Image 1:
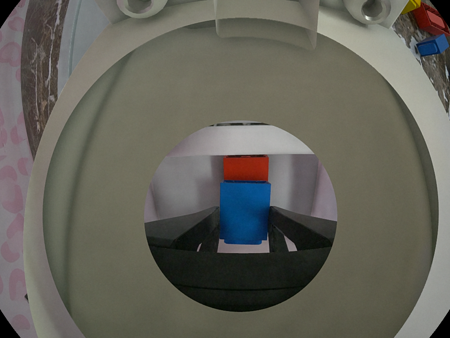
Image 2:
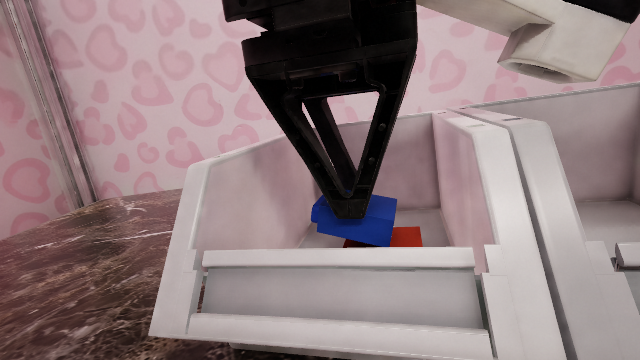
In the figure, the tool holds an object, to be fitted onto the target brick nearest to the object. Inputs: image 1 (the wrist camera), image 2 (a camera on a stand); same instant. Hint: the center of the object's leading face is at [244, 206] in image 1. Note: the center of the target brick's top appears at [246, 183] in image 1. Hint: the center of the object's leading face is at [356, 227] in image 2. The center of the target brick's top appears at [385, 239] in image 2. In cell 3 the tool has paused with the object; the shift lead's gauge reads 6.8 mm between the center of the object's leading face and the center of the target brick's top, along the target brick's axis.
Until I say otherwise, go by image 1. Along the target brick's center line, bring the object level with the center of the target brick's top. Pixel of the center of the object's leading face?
[244, 202]
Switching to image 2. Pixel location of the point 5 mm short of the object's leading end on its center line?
[358, 219]
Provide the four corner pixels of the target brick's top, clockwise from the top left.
[354, 228], [420, 226], [424, 253], [345, 254]
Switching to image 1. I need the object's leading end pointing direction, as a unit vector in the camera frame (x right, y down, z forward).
[0.08, -0.05, 1.00]
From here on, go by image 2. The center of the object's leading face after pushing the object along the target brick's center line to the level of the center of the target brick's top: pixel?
[358, 238]
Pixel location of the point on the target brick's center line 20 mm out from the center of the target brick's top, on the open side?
[381, 205]
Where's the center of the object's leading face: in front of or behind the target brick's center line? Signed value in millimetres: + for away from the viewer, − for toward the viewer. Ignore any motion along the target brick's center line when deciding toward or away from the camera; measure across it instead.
4
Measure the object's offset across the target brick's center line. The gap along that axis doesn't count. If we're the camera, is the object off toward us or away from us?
away from us
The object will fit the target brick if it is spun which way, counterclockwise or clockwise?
counterclockwise
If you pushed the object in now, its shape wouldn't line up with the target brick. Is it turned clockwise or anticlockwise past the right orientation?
It's turned clockwise past it.
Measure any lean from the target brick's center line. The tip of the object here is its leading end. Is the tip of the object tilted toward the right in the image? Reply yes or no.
no
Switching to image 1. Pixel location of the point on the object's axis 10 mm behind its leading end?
[244, 210]
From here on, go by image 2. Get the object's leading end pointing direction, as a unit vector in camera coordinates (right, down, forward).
[-0.09, 0.95, 0.31]
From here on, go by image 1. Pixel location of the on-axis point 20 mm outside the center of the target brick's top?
[247, 195]
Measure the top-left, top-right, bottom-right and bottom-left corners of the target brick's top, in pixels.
[222, 157], [269, 157], [266, 207], [224, 207]
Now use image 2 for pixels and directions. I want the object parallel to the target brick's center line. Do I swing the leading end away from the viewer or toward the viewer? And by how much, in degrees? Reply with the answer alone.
3° toward
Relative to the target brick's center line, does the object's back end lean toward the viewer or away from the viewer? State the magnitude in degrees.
3° toward
